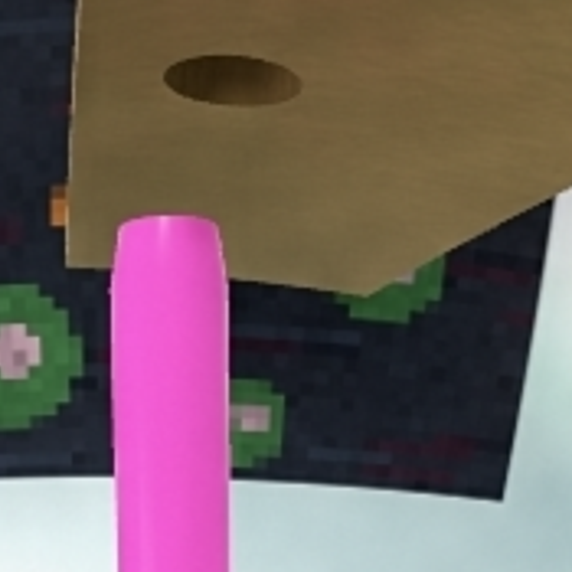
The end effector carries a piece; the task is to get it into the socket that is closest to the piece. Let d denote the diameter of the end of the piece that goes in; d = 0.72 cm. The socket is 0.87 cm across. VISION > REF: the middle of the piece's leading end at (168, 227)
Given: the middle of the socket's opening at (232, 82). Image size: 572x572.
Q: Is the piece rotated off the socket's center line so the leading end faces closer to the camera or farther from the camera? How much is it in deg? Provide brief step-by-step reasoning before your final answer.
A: If it were straight, the piece would be seen about 74° from end-on
It's seen about 75° from end-on
Its tail end leans 75 - 74 = 1° farther from the camera, so its leading end points closer to the camera
Answer: 1° closer
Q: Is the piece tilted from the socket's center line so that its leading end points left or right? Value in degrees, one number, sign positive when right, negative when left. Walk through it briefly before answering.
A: Leading end at (168, 227)
20 mm back along its center line: (173, 528)
If it were straight, that would be at (144, 528)
The difference has a component of 28.1 px right
At about 15.84 px/mm, that's 28.1 / 15.84 = 1.8 mm
Its tail end leans asin(1.8 / 20) = 5° that way, so its leading end points left
Answer: -5
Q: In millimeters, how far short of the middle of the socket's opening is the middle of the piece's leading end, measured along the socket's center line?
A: 11.1 mm
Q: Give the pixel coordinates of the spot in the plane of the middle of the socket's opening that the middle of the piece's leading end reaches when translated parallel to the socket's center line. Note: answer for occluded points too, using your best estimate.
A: (182, 77)
